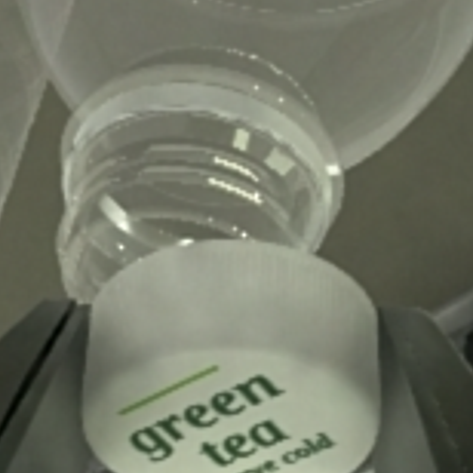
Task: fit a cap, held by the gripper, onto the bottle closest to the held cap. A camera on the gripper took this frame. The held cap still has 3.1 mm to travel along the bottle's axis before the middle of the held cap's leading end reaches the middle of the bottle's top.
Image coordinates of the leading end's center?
(233,333)
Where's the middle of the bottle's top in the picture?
(176,289)
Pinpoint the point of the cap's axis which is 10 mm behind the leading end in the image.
(231,413)
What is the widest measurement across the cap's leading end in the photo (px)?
290
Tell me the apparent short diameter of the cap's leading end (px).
177
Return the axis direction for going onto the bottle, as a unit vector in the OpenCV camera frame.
[0.11, -0.70, 0.70]
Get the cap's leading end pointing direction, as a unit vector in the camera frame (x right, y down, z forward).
[0.00, -0.72, 0.70]
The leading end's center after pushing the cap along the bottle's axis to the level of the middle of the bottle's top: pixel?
(237,310)
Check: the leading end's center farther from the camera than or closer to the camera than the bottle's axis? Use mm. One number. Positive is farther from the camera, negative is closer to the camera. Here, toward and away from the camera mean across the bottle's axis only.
1.5
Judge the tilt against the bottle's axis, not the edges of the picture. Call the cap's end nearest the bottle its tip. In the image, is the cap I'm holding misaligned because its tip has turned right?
No
